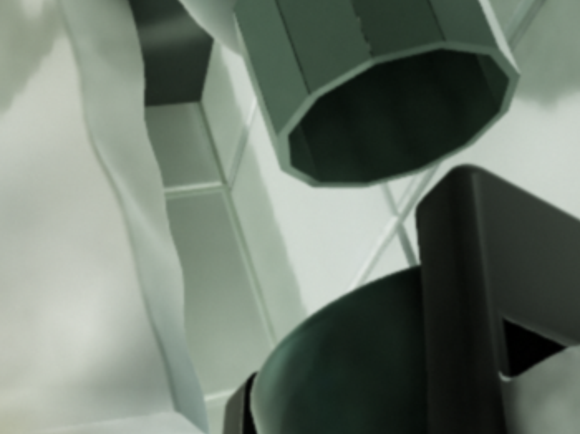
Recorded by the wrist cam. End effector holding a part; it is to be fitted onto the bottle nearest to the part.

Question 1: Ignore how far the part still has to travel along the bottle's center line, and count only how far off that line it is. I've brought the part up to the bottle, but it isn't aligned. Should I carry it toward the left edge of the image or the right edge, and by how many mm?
The right edge, 9.1 mm
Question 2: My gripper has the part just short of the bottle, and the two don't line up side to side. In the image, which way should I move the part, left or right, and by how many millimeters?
Right, 9.1 mm
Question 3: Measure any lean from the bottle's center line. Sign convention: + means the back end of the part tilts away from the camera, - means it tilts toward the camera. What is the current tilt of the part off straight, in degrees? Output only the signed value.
-8
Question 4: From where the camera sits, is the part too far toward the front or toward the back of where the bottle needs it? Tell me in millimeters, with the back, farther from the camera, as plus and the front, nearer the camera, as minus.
-4.6 mm
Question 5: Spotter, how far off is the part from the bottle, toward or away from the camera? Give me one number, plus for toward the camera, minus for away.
+4.6 mm
